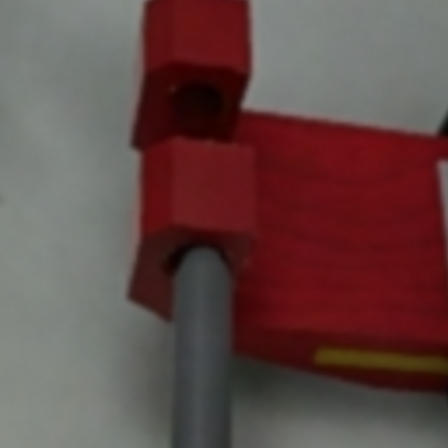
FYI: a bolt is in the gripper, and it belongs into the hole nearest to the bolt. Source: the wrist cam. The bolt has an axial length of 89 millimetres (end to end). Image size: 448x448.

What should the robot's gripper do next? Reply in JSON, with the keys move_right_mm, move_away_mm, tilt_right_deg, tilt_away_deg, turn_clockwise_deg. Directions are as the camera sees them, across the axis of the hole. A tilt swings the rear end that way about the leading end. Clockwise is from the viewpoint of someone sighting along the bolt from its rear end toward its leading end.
{"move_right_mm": -0.8, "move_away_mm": 3.5, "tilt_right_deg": 1, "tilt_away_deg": 7, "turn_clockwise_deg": 0}

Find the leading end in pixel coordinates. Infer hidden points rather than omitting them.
[203, 257]

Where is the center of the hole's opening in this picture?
[196, 105]

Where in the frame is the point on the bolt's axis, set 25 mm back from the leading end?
[201, 409]

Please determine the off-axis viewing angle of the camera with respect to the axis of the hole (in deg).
50.0°

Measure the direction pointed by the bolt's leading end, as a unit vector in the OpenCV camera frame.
[-0.02, -0.88, 0.47]

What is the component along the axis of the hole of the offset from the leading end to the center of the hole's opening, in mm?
30 mm

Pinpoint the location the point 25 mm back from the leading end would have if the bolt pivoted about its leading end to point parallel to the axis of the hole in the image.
[204, 418]

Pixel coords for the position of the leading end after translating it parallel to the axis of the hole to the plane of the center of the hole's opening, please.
[201, 89]

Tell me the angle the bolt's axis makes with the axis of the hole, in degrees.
6.6°
